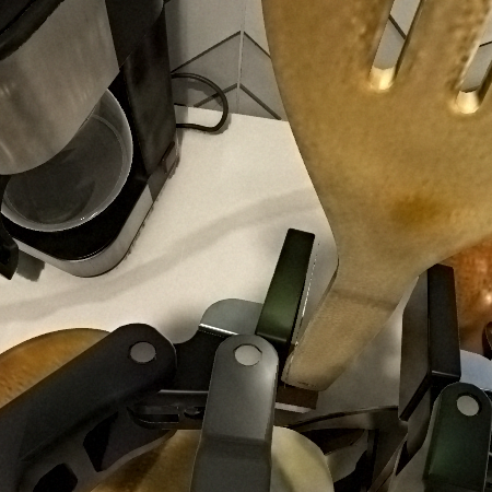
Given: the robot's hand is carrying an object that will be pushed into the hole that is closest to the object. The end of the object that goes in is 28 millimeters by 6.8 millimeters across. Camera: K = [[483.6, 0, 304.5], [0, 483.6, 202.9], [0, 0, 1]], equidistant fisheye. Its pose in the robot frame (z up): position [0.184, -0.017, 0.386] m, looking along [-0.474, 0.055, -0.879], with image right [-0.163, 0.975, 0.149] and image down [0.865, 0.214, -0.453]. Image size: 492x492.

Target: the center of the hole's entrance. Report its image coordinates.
(279,377)
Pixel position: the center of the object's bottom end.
(301,383)
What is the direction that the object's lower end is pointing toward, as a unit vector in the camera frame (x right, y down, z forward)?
[-0.10, 0.50, 0.86]
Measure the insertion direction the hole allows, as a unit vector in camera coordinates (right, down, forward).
[-0.15, 0.45, 0.88]
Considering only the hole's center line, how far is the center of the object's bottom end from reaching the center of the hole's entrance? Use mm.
Unclear when looking along the axis: roughly 14 to 47 mm. A side view would settle it.
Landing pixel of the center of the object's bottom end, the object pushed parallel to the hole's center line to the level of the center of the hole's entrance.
(295,387)
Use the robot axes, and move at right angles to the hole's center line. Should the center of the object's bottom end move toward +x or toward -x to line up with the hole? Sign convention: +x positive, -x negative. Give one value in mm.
-4.8
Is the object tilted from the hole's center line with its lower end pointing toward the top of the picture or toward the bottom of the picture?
Down
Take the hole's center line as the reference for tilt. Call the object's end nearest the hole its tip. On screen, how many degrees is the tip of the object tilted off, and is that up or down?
3.2°, down
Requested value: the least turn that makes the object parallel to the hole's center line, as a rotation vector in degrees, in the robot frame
[-3, 3, 0]
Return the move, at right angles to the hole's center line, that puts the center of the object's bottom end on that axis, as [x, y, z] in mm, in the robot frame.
[-4.8, -11.6, 0.0]
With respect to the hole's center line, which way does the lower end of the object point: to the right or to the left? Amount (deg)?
2.8° right
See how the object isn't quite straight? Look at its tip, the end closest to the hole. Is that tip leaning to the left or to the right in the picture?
Right
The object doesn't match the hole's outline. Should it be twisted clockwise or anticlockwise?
anticlockwise
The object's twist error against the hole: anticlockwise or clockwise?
The twist error is clockwise.
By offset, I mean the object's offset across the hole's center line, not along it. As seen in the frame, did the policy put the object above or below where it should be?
Below
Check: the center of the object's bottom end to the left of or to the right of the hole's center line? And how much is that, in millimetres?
10.6 mm right
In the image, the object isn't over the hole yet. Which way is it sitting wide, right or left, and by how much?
Right, 10.6 mm
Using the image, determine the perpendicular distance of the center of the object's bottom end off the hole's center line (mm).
12.6
